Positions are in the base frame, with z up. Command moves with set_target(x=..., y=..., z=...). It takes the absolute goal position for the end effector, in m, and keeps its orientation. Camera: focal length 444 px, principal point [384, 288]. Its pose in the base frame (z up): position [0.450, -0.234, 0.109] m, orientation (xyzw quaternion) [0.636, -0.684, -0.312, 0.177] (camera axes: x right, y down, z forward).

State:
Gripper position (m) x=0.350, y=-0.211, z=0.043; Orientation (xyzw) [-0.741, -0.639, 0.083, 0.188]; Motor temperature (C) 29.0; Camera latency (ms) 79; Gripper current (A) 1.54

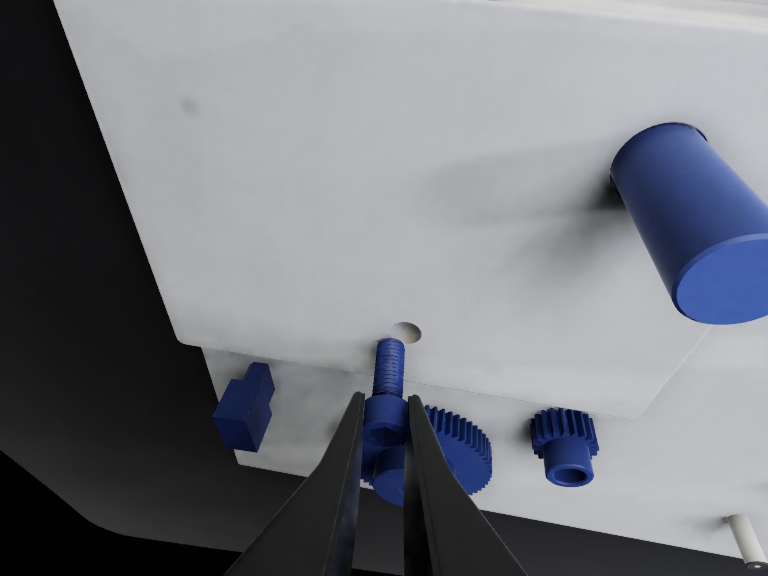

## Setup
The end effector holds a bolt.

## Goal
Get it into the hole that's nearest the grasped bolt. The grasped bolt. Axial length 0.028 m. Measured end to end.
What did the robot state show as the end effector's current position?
x=0.350, y=-0.211, z=0.043
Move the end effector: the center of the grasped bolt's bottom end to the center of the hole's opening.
set_target(x=0.355, y=-0.216, z=0.042)
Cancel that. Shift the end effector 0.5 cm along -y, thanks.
set_target(x=0.350, y=-0.216, z=0.043)
